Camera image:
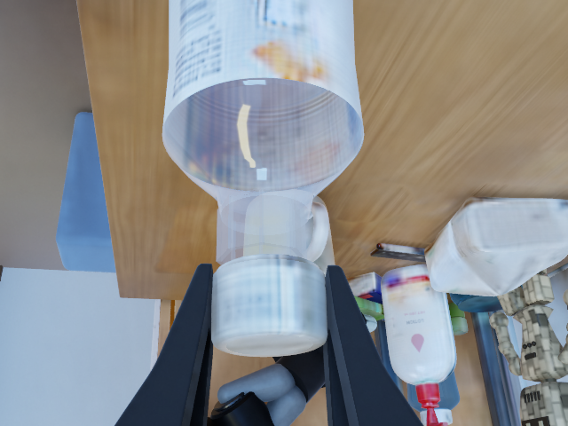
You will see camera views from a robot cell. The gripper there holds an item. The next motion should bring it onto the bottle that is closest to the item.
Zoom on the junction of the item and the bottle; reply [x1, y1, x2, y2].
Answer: [150, 180, 350, 380]
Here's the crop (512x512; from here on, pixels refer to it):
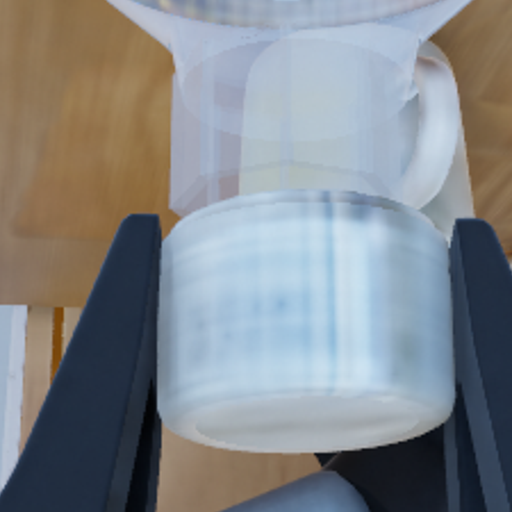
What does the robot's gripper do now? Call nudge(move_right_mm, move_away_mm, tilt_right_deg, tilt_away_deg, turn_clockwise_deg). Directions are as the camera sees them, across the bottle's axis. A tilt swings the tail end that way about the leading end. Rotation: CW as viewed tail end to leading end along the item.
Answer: nudge(-1.7, 1.8, 0, -1, 0)
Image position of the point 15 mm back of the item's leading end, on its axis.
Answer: (306, 380)
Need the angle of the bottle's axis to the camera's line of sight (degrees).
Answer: 68°
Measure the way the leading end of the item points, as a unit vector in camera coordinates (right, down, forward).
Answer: [-0.03, -0.90, 0.44]
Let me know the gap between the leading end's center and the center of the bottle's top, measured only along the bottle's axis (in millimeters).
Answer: 3.8 mm
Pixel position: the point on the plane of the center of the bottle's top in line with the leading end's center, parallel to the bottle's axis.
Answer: (302, 199)
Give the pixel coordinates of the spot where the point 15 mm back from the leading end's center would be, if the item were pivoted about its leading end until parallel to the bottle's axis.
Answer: (306, 379)
